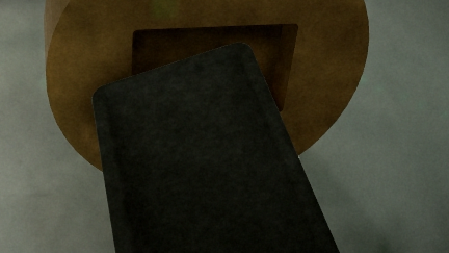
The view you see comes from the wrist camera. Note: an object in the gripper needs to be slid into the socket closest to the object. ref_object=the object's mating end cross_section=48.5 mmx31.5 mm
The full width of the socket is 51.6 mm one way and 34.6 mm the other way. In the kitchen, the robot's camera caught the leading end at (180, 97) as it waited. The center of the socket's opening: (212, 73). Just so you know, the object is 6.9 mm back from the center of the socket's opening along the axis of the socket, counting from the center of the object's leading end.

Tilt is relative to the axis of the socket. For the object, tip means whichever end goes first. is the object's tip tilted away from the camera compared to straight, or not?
no

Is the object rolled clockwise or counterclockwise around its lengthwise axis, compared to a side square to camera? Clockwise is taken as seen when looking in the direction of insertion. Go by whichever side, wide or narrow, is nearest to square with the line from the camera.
Counterclockwise

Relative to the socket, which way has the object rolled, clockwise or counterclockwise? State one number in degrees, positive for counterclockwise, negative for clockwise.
19

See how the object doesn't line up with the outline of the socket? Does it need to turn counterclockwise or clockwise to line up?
clockwise
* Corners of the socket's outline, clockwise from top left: (132, 29), (299, 23), (282, 112), (130, 122)
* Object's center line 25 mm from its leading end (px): (198, 159)
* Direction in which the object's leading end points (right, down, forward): [-0.19, -0.67, 0.72]
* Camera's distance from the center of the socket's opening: 21.4 cm
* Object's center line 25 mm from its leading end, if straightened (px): (196, 150)
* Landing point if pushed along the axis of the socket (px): (176, 84)
